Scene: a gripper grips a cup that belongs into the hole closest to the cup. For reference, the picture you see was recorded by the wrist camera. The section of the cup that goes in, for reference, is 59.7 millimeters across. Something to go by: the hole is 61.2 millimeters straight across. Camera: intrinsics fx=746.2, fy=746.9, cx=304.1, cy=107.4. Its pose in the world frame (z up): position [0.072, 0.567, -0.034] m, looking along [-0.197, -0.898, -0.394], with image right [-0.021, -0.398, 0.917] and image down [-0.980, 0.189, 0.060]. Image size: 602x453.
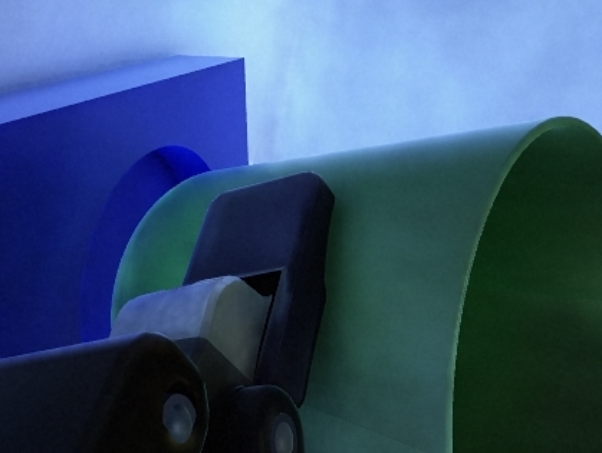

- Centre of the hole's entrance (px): (163, 269)
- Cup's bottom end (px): (212, 294)
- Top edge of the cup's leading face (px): (236, 174)
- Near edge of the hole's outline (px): (85, 254)
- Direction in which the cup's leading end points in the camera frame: [-0.75, 0.03, 0.66]
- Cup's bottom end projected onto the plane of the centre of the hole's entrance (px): (150, 283)

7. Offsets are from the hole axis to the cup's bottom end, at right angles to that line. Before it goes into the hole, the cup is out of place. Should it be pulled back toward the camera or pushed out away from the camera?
Pushed out

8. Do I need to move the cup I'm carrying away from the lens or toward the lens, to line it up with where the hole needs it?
I need to move it away from the lens.

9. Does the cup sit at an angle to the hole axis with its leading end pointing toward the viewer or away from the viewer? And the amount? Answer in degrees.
19° away

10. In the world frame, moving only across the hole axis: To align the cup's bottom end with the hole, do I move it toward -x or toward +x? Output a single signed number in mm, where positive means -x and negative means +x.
-1.1

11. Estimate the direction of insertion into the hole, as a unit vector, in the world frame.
[0.00, 0.00, -1.00]

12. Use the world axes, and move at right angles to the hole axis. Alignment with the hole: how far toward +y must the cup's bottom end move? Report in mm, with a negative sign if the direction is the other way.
-5.5

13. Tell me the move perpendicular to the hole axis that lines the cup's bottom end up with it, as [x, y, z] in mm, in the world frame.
[1.1, -5.5, 0.0]

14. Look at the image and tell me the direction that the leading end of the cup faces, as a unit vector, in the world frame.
[-0.14, -0.28, -0.95]

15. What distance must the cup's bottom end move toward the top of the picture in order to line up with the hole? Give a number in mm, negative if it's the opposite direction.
3.6
